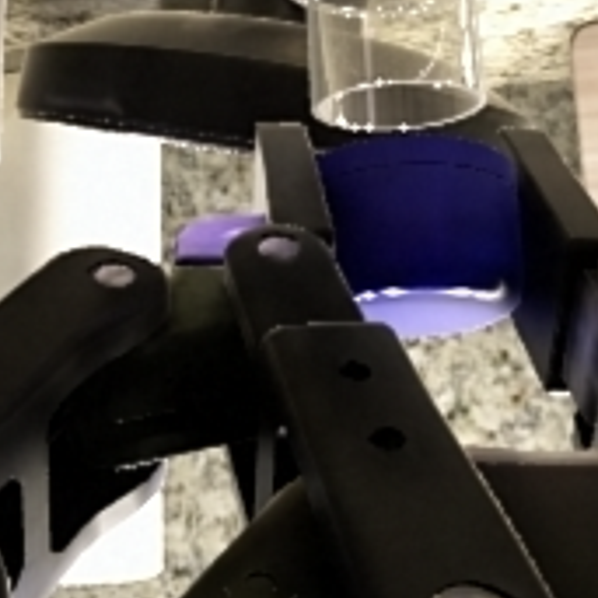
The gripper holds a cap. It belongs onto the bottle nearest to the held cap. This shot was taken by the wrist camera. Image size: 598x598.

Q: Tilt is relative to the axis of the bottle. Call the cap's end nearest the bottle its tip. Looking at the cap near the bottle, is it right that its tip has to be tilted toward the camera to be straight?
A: Yes
